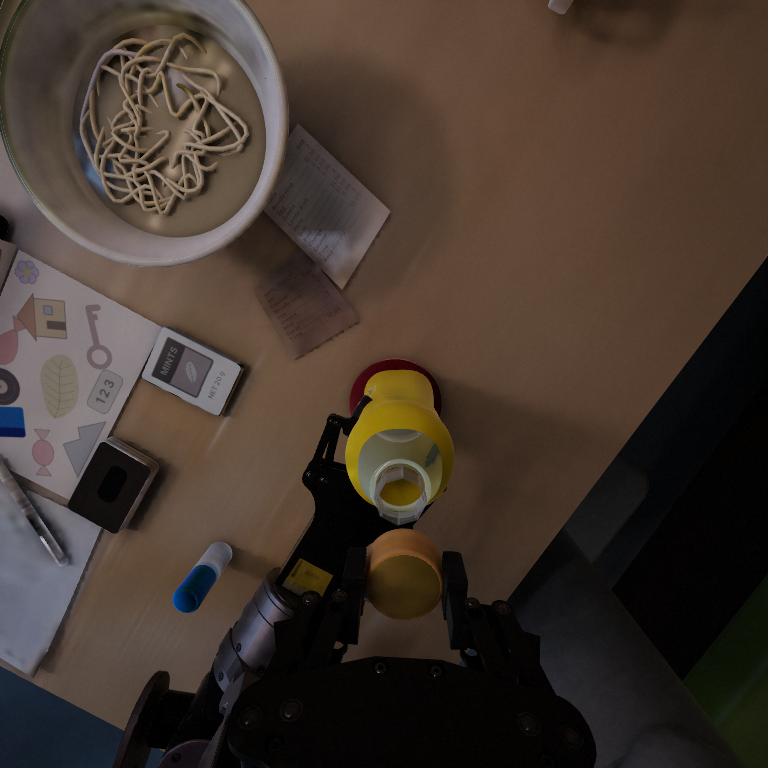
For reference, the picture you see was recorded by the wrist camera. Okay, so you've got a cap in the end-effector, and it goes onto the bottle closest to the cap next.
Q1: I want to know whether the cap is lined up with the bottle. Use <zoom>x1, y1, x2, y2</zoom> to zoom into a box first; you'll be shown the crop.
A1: <zoom>300, 450, 500, 650</zoom>
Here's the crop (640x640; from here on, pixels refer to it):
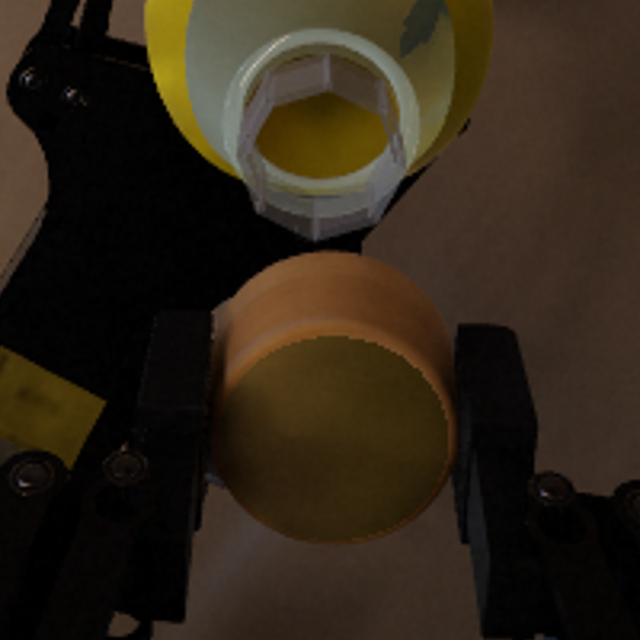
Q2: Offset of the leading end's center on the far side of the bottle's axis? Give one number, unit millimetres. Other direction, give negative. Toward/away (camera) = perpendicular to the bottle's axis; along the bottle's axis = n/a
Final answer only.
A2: 12.7
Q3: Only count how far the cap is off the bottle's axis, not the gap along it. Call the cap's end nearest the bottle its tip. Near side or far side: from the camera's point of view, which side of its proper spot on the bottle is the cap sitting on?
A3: Far side
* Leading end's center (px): x=331, y=359
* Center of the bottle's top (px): x=322, y=162
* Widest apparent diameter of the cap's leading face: 240 px
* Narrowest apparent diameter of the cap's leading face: 215 px
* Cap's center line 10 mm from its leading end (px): x=332, y=406
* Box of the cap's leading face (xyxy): [212, 249, 451, 465]
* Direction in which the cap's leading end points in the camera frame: [0.03, -0.19, 0.98]
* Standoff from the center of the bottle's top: 31.4 mm
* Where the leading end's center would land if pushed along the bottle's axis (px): x=327, y=239
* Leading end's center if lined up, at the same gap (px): x=325, y=270
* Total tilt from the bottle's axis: 1°
